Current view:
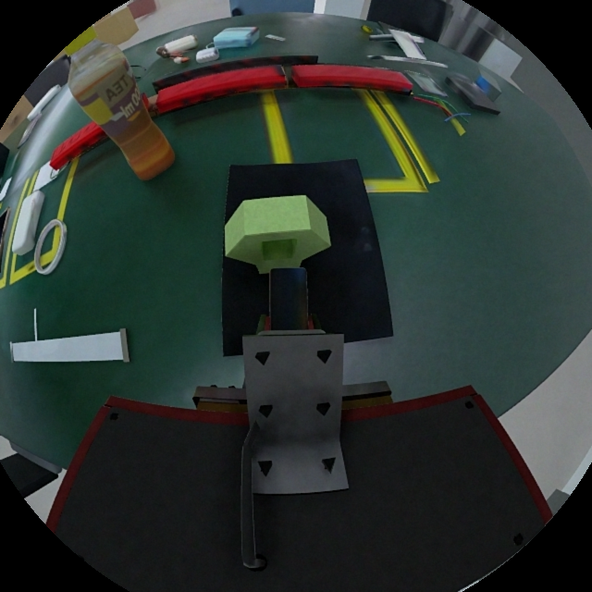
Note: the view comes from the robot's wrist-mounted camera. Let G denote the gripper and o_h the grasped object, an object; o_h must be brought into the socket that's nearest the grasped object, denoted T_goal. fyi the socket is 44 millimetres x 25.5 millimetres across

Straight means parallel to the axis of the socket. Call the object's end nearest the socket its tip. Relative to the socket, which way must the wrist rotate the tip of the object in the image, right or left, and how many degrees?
Left, 5.1 degrees
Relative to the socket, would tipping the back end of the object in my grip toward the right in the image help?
Yes
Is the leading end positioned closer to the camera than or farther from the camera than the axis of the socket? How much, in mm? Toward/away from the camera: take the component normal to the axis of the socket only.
Unclear from this view: probably between 3.0 mm closer and 8.0 mm farther. A closer look or another angle would help.
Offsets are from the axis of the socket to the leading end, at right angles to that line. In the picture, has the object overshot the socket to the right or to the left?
It has overshot to the right.
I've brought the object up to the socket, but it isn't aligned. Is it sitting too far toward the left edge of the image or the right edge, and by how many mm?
The right edge, 4.9 mm
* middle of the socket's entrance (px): x=278, y=250
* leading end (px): x=287, y=273
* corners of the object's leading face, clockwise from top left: x=269, y=267, x=306, y=266, x=301, y=279, x=273, y=279
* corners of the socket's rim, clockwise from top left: x=258, y=242, x=297, y=238, x=294, y=257, x=263, y=260
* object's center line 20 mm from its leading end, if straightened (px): x=290, y=301
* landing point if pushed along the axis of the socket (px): x=285, y=250
